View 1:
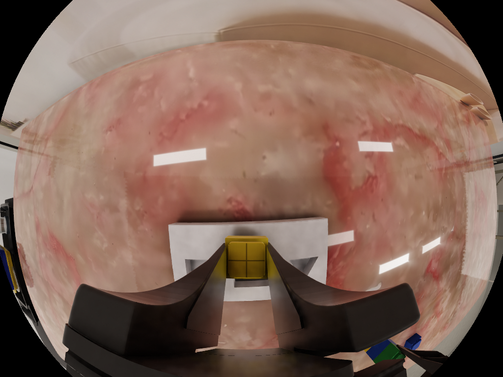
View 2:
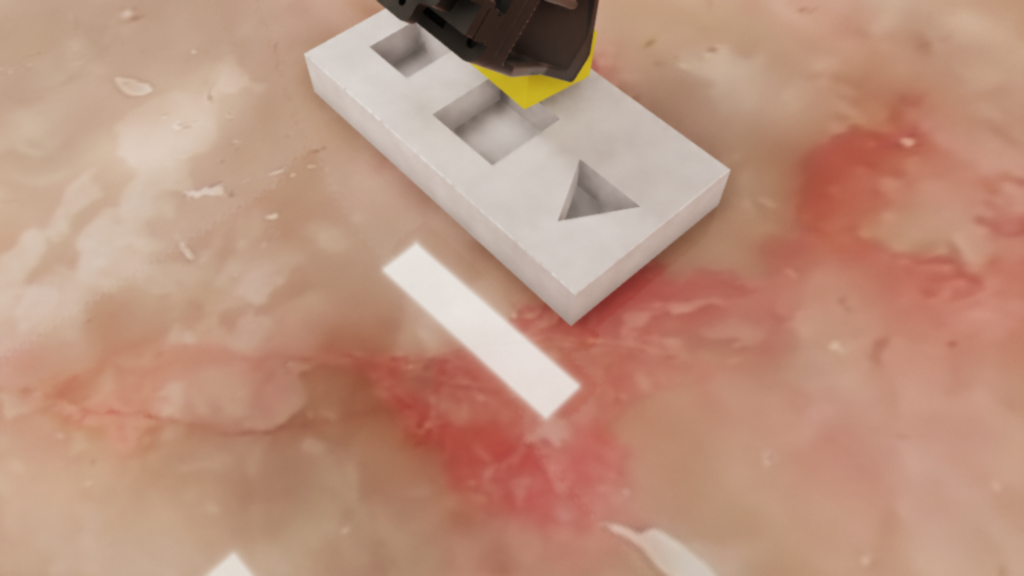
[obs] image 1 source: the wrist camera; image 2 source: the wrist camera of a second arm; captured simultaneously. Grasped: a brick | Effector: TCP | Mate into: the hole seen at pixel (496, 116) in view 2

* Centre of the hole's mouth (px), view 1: (251, 271)
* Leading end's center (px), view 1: (246, 254)
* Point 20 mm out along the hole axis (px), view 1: (251, 280)
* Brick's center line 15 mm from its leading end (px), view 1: (246, 258)
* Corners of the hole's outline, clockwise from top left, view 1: (231, 254), (269, 253), (269, 285), (234, 287)
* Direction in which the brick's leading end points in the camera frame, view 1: [-0.02, 0.17, 0.99]
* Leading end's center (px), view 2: (529, 69)
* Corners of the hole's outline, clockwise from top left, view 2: (432, 114), (499, 71), (560, 119), (492, 165)
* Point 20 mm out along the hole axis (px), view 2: (495, 75)
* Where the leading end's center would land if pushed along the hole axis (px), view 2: (528, 87)
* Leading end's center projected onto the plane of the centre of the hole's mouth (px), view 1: (246, 251)
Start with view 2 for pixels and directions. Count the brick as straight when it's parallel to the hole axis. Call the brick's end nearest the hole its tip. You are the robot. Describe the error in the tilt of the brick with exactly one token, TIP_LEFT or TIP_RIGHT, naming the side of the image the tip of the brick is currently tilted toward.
TIP_LEFT
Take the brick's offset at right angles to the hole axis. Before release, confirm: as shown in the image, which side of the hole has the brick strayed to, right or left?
Right
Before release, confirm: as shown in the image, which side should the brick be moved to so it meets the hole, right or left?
Left
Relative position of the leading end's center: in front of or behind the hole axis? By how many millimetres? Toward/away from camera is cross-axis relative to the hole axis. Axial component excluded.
15.5 mm behind
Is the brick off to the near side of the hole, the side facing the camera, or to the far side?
far
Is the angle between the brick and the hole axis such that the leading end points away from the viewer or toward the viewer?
Toward
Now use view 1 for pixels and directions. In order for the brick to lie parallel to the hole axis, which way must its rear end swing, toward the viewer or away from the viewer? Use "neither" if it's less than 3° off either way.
Away
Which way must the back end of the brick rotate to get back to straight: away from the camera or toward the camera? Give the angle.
Away from the camera, 5°
